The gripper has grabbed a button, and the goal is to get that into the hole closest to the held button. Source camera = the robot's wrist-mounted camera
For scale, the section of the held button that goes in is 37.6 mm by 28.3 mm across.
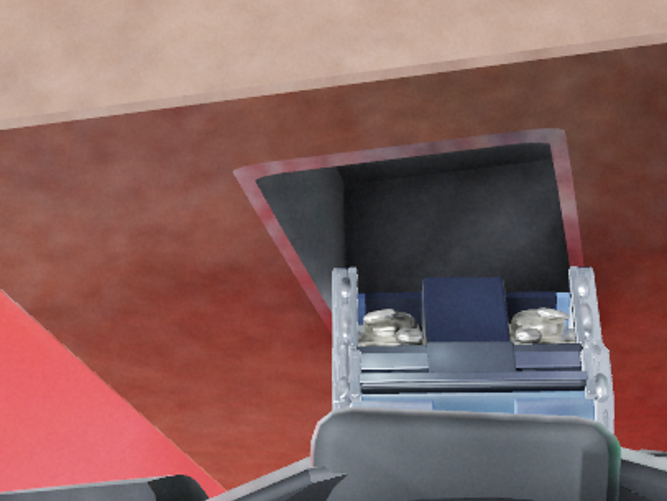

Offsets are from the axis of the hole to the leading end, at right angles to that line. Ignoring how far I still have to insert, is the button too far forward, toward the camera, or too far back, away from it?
It's too far back.

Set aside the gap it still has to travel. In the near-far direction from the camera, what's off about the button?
It's too far from the camera.

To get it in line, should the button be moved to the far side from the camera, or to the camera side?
To the camera side, 10.2 mm.

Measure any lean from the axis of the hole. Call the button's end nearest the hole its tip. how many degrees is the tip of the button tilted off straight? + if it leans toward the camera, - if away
-3.5°

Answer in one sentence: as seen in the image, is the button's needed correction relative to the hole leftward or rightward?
Its needed correction is leftward.

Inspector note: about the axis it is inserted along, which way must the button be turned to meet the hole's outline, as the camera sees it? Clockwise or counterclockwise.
counterclockwise

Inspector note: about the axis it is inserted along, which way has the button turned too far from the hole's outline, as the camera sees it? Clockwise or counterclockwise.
clockwise
